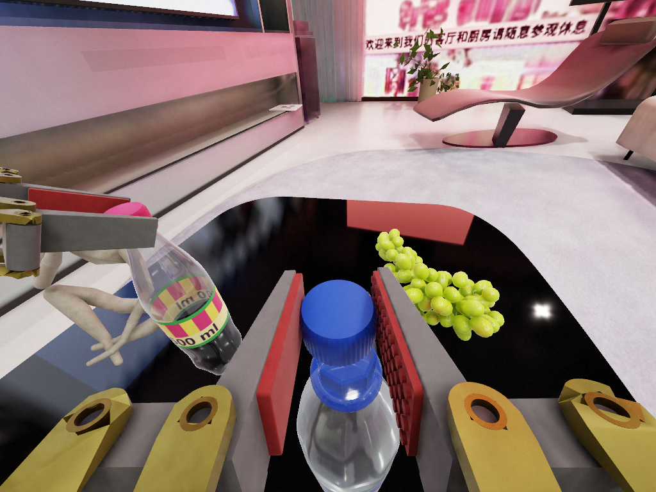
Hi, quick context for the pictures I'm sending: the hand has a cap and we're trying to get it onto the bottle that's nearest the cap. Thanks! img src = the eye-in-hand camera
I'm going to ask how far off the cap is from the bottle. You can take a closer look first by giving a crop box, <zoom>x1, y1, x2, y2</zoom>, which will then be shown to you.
<zoom>300, 250, 450, 400</zoom>
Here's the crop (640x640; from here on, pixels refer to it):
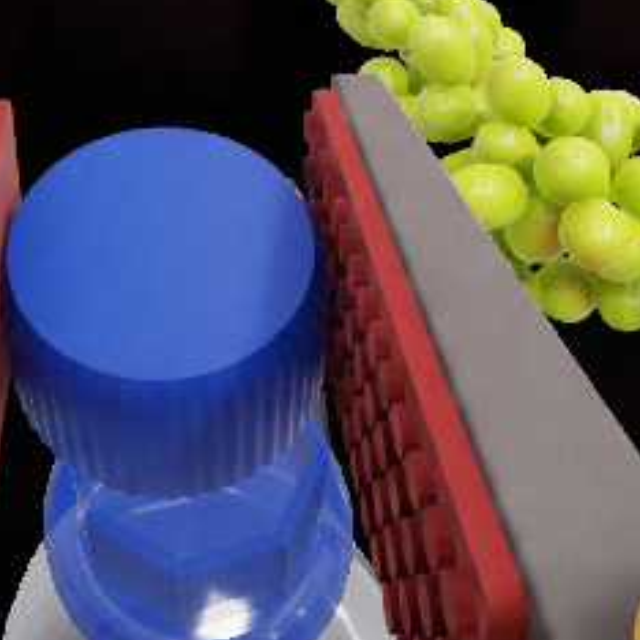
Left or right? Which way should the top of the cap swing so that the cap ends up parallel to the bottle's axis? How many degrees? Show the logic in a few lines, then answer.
Lower end at (167, 342)
10 mm back along its center line: (162, 280)
If it were straight, that would be at (163, 282)
The difference has a component of 1.0 px left
At about 10.91 px/mm, that's 1.0 / 10.91 = 0.1 mm
Its top leans asin(0.1 / 10) = 1° that way, so its lower end points right
Answer: 1° right
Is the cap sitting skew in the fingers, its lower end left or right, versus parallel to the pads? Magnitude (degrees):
1° right
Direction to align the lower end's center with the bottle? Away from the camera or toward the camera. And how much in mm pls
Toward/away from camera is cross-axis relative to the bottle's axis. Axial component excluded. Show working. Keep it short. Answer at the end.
Lower end at (167, 342), bottle at (193, 434)
Gap along the axis ≈ 3.2 mm
Pushed straight on, it lands at (168, 359)
Its miss has a component of 75.2 px away from the camera
Scale that way ≈ 9.78 px/mm
Offset = 75.2 / 9.78 = 7.7 mm
Answer: 7.7 mm toward
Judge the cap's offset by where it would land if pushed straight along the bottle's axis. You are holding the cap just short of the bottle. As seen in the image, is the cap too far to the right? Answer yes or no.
No
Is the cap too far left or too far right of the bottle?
left
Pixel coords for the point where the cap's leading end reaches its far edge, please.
(161, 218)
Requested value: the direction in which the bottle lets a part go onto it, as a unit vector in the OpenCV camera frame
[0.06, 0.77, 0.63]
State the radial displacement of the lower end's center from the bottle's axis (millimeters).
8.0
